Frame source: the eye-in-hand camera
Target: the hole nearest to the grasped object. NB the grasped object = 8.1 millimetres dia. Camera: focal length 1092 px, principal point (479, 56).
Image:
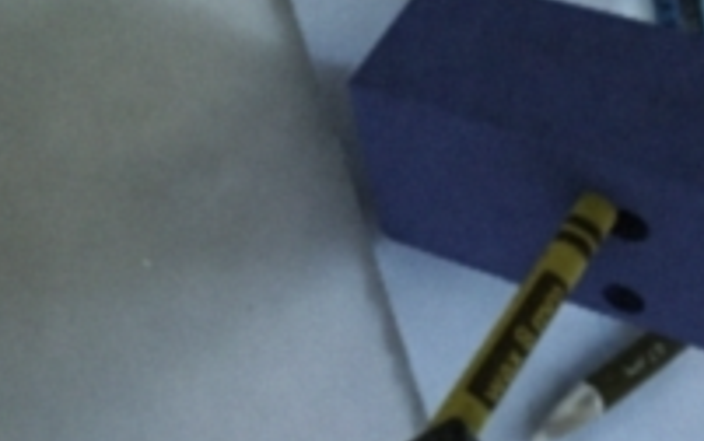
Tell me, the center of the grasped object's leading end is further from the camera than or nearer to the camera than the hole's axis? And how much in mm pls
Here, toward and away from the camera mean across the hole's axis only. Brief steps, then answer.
Leading end at (599, 206), hole at (625, 225)
Gap along the axis ≈ 0.7 mm
Pushed straight in, it lands at (600, 203)
Its miss has a component of 8.6 px nearer to the camera
Scale that way ≈ 2.9 px/mm
Offset = 8.6 / 2.9 = 3.0 mm
Final answer: 3.0 mm nearer
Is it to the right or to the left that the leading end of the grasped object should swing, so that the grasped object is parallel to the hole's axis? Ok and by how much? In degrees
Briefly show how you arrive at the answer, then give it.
Leading end at (599, 206)
30 mm back along its center line: (522, 324)
If it were straight, that would be at (541, 327)
The difference has a component of 18.6 px to the left
At about 5.51 px/mm, that's 18.6 / 5.51 = 3.4 mm
Its back end leans asin(3.4 / 30) = 7° that way, so its leading end points to the right
Final answer: 7° left
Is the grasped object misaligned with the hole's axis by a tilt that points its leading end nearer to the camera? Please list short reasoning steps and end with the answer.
If it were straight, the grasped object would be seen about 55° from end-on
It's seen about 60° from end-on
Its back end leans 60 - 55 = 5° further from the camera, so its leading end points nearer to the camera
Final answer: Yes
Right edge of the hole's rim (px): (648, 236)
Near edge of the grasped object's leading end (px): (603, 196)
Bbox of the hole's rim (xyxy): [602, 208, 649, 241]
